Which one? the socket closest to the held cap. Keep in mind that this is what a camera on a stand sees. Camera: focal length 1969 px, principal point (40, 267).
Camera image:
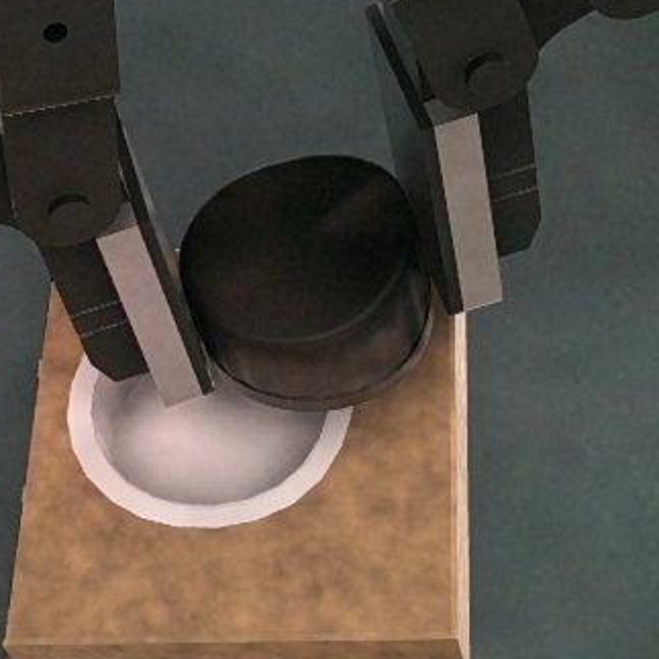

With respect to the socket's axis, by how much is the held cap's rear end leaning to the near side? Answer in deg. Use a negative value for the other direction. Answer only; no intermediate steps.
1

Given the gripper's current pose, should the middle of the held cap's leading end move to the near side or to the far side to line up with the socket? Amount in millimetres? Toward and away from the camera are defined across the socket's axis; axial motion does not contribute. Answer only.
4 mm to the near side

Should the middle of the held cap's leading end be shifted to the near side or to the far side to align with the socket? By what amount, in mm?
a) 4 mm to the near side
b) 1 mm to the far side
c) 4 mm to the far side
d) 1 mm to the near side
a
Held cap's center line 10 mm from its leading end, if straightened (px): (306, 269)
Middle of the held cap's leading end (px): (319, 312)
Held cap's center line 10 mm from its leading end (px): (306, 270)
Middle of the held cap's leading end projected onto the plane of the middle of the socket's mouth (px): (325, 332)
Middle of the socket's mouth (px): (211, 396)

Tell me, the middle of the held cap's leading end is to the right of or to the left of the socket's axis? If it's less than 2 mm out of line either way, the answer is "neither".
Right
